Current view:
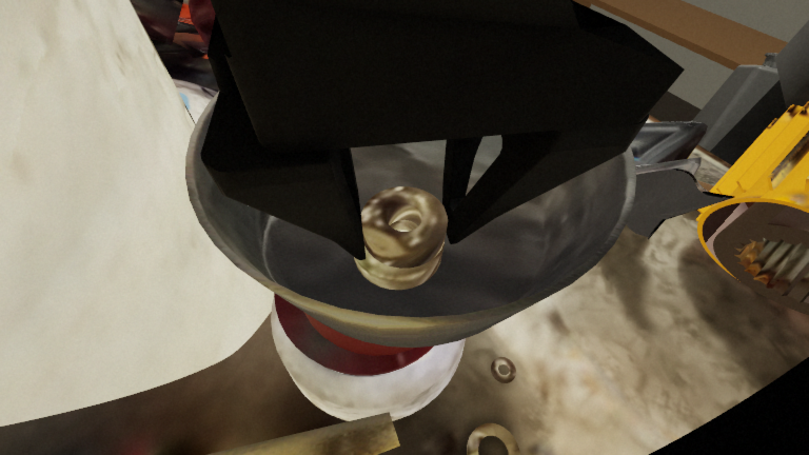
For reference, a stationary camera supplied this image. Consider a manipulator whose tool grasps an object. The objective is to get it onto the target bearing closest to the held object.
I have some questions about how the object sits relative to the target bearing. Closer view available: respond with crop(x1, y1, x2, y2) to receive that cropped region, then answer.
crop(290, 130, 480, 320)
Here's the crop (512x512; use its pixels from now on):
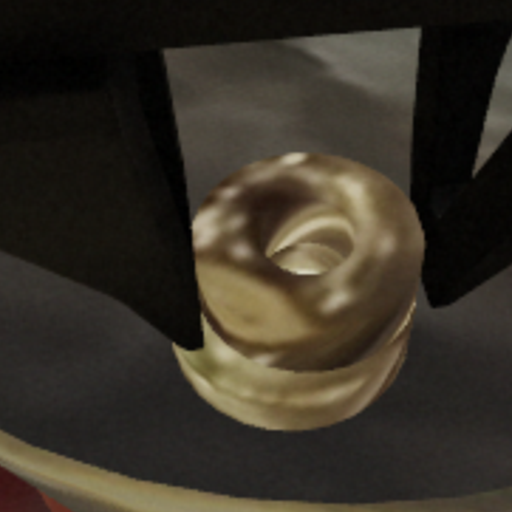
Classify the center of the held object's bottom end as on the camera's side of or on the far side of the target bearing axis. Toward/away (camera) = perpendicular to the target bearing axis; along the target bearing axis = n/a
Camera's side
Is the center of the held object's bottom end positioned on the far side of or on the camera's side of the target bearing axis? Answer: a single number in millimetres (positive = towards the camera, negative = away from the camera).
1.8
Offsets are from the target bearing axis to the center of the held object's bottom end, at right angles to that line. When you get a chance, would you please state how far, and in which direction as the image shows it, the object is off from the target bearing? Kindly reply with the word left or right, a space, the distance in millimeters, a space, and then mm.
right 2.4 mm
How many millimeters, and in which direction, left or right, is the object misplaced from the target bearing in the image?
2.4 mm, right
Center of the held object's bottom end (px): [306, 277]
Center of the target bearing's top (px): [291, 288]
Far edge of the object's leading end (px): [307, 196]
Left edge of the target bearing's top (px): [164, 287]
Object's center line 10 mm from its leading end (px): [307, 235]
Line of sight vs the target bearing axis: 34°
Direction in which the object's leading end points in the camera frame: [-0.02, 0.62, 0.78]
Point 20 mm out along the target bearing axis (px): [291, 209]
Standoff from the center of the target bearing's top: 5.7 mm
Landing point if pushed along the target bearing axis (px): [306, 298]
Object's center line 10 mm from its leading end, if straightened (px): [307, 238]
